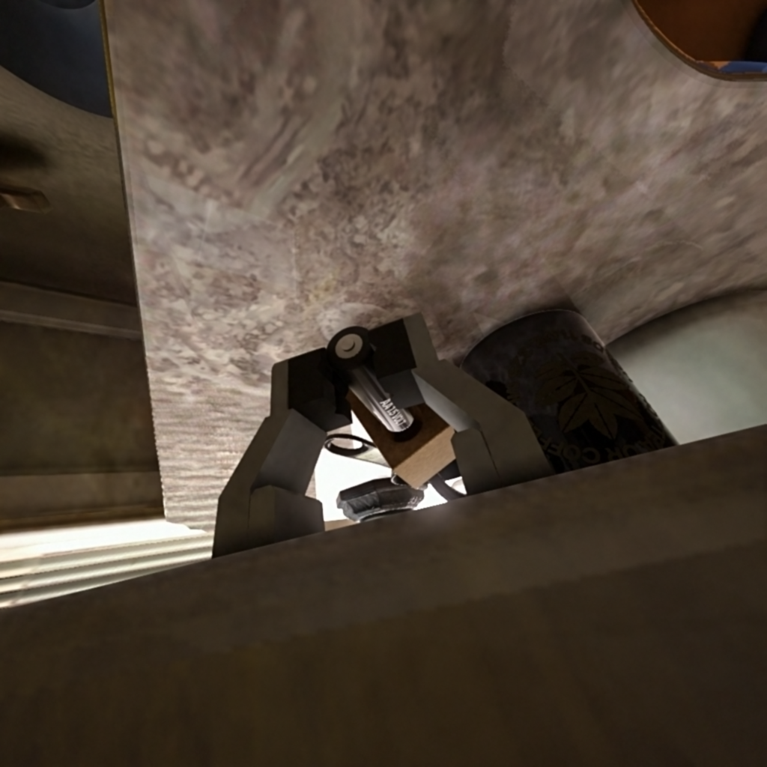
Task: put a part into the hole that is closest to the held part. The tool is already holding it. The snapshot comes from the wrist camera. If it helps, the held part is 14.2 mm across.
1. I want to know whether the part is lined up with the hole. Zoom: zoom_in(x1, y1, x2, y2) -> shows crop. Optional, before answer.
zoom_in(310, 320, 460, 470)
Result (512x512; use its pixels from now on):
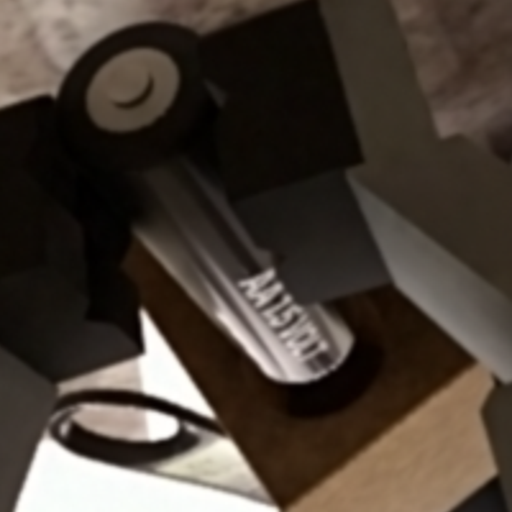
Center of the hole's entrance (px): [311, 345]
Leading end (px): [300, 326]
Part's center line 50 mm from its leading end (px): [129, 85]
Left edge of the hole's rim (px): [240, 353]
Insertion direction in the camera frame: [0.29, 0.46, 0.84]
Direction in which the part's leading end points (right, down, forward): [0.30, 0.46, 0.84]
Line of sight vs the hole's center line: 25 degrees
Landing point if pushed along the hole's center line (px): [305, 333]
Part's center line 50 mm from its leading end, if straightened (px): [135, 83]
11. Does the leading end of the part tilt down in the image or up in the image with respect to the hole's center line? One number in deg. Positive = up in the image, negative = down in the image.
0
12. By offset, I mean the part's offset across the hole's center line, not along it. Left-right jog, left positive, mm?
-0.7 mm
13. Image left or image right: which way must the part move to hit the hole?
Image right
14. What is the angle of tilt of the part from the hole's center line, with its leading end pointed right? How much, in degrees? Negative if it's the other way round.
1
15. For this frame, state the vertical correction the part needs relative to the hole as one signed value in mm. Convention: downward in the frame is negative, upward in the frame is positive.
-1.7 mm
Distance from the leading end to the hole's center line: 0.18 cm
